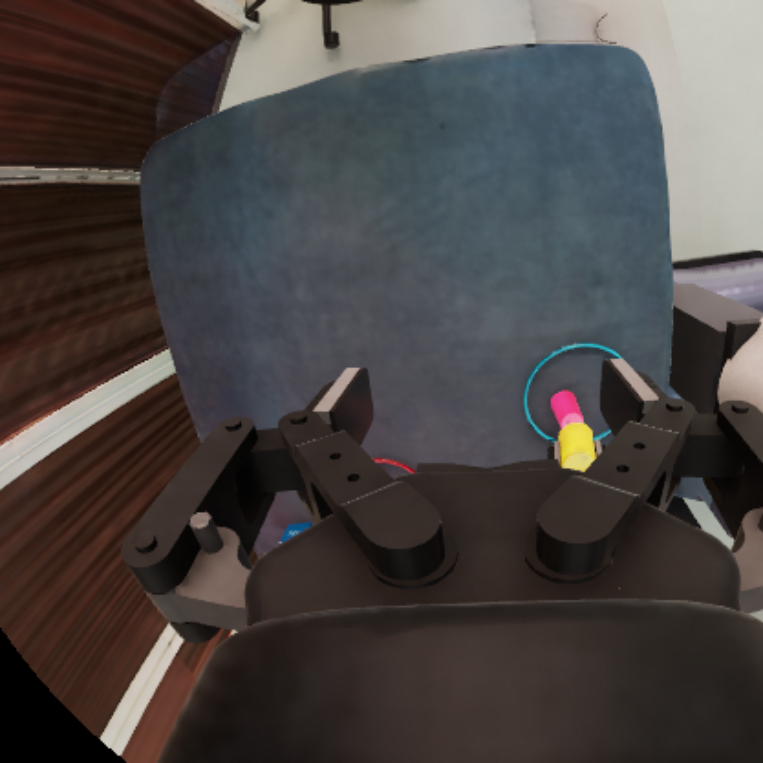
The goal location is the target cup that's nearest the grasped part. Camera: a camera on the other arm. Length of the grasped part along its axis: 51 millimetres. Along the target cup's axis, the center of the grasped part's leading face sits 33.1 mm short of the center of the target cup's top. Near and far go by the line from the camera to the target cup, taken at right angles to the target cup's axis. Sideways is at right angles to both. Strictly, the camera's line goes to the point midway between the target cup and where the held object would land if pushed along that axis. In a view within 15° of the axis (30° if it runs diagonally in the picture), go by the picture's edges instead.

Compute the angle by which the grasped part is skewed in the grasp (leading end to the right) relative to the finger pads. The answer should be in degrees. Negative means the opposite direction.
0.3

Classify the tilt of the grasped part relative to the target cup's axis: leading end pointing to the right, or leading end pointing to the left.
right

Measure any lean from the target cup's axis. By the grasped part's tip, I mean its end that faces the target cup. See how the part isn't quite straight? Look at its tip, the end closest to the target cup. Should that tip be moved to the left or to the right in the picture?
Left
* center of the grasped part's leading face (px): x=575, y=437
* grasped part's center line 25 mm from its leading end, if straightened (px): x=580, y=449

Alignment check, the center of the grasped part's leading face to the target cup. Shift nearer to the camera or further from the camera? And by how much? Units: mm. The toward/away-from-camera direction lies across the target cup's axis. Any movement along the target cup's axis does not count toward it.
Can't tell exactly from this view: probably between 3.0 mm nearer and 8.0 mm further. I'd look again from closer, or from another side.
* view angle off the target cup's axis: 32.8°
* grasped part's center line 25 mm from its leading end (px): x=577, y=449
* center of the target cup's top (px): x=572, y=423
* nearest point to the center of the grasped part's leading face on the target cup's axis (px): x=578, y=438
